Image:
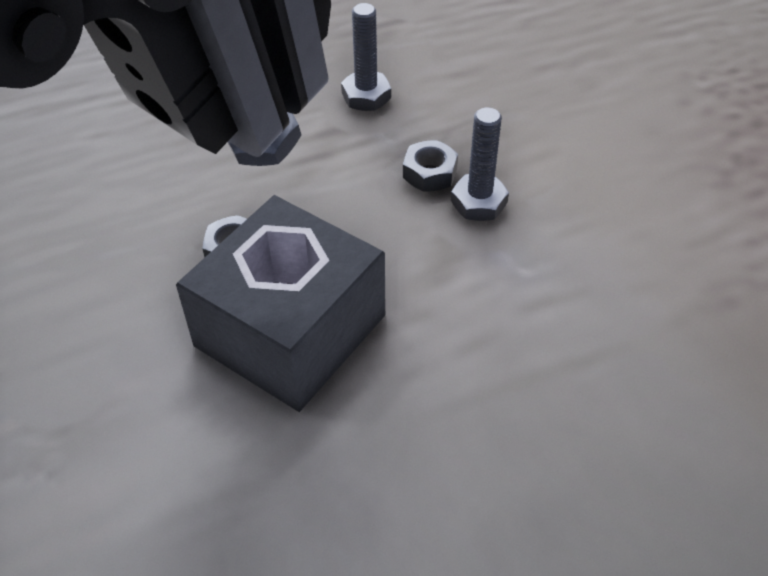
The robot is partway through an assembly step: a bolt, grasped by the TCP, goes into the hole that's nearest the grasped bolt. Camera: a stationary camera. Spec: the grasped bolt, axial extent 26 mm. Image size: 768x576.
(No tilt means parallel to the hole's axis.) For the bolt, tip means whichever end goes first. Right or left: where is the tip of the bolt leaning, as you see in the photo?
right

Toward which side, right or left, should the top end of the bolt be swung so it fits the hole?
right

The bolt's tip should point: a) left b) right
a

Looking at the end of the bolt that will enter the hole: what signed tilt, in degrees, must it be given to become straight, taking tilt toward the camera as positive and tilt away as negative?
13°

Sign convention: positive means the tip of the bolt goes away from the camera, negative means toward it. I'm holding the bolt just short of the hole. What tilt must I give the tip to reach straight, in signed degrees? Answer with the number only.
-13

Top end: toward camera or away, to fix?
away
